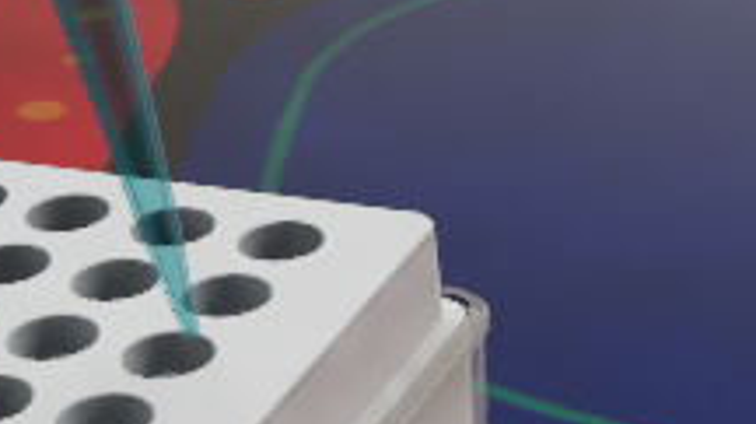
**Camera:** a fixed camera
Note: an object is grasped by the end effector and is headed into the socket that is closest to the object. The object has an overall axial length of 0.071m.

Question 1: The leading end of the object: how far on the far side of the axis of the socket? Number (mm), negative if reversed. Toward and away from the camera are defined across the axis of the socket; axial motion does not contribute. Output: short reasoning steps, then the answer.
Lower end at (192, 334), socket at (167, 354)
Gap along the axis ≈ 0.9 mm
Pushed straight in, it lands at (193, 344)
Its miss has a component of 6.2 px away from the camera
Scale that way ≈ 5.9 px/mm
Offset = 6.2 / 5.9 = 1.1 mm
Answer: 1.1
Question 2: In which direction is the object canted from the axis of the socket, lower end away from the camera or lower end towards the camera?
towards
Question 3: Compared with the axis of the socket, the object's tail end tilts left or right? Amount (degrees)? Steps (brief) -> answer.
Lower end at (192, 334)
20 mm back along its center line: (118, 93)
If it were straight, that would be at (160, 101)
The difference has a component of 39.8 px left
At about 13.23 px/mm, that's 39.8 / 13.23 = 3.0 mm
Its tail end leans asin(3.0 / 20) = 9° that way, so its lower end points right
Answer: 9° left
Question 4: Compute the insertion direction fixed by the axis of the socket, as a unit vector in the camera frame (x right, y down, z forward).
[0.04, 0.84, 0.54]
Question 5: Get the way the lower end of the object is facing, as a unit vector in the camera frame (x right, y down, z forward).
[0.22, 0.90, 0.37]
